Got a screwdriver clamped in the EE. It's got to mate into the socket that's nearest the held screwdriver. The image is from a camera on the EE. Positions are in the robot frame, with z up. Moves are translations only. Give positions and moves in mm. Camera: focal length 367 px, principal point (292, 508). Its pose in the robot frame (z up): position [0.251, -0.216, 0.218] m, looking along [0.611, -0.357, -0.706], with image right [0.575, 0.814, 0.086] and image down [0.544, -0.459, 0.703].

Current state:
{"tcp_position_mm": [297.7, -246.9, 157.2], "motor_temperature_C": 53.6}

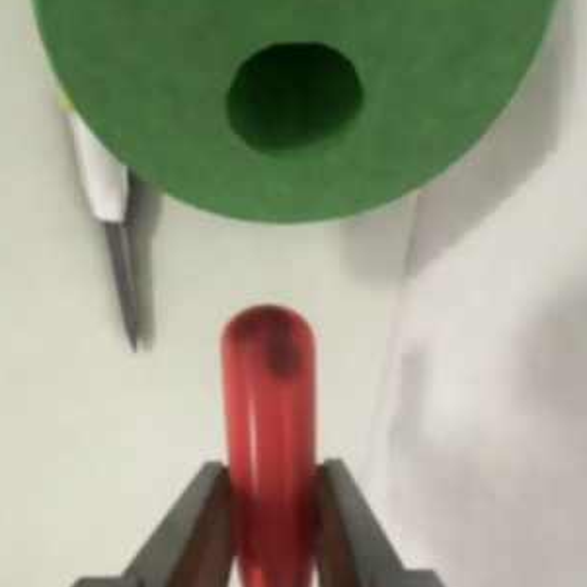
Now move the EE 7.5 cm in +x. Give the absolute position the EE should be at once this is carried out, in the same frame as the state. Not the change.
[372.7, -246.9, 157.2]
